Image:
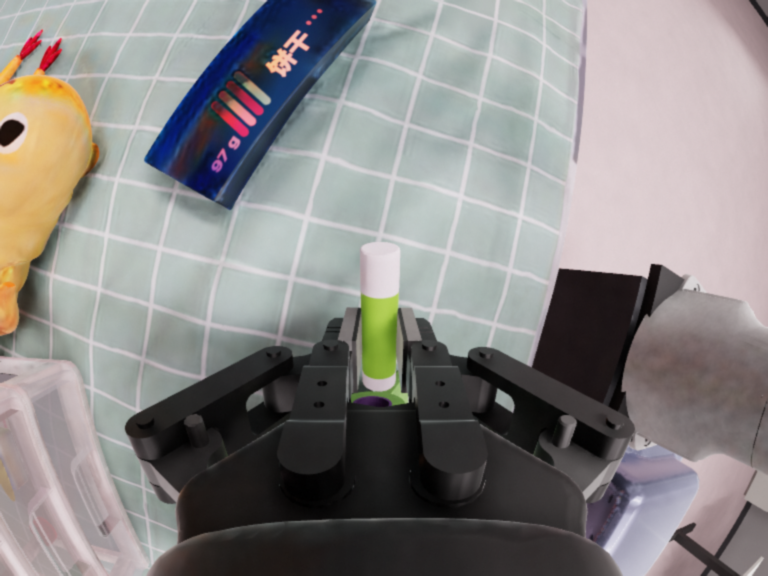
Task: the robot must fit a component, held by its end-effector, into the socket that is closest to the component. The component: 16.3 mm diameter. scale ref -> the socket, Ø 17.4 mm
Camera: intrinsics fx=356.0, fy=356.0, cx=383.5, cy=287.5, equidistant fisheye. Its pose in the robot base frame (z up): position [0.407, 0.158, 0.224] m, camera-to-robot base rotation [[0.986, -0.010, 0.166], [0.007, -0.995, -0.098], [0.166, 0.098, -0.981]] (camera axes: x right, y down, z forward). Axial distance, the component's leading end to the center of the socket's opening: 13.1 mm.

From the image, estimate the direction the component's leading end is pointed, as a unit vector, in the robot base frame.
[0.05, -0.94, -0.34]

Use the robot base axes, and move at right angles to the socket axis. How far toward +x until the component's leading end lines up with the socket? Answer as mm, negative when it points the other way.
-3.1

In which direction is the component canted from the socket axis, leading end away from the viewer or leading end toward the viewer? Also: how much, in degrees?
20° away

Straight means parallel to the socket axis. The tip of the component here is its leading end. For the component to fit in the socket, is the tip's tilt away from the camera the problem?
Yes

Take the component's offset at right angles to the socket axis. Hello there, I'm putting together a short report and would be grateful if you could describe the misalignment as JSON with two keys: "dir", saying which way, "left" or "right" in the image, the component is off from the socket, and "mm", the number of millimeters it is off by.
{"dir": "right", "mm": 3.4}

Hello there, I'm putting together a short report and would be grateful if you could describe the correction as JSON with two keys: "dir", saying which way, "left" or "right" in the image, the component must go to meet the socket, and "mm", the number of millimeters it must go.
{"dir": "left", "mm": 3.4}

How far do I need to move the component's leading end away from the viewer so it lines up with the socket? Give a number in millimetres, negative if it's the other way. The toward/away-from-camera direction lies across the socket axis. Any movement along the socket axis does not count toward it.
1.8

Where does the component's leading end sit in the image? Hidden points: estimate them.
(379, 381)

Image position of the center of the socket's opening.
(372, 403)

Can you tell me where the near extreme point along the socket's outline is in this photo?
(372, 410)

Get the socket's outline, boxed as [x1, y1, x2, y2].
[355, 397, 389, 410]

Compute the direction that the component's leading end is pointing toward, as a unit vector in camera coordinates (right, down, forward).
[-0.01, 0.90, 0.44]

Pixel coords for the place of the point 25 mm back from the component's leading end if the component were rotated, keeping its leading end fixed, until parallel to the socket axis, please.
(379, 332)

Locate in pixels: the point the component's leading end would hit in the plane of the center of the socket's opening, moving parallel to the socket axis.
(378, 405)
